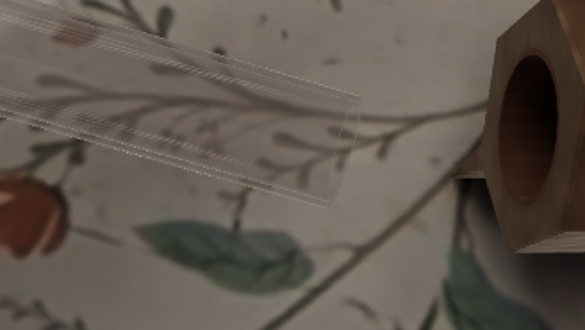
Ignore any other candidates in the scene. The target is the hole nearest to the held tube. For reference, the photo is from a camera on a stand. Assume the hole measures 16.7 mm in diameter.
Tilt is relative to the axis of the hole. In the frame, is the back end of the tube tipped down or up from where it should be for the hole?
up
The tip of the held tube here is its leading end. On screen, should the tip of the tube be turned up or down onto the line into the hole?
up
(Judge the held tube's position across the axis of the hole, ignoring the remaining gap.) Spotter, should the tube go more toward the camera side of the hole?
Yes
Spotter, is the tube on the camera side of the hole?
No
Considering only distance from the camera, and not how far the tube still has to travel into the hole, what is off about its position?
It is too far from the camera
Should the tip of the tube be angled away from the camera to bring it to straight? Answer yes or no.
yes
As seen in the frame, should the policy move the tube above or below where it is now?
Above
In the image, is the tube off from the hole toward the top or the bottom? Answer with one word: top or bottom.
bottom
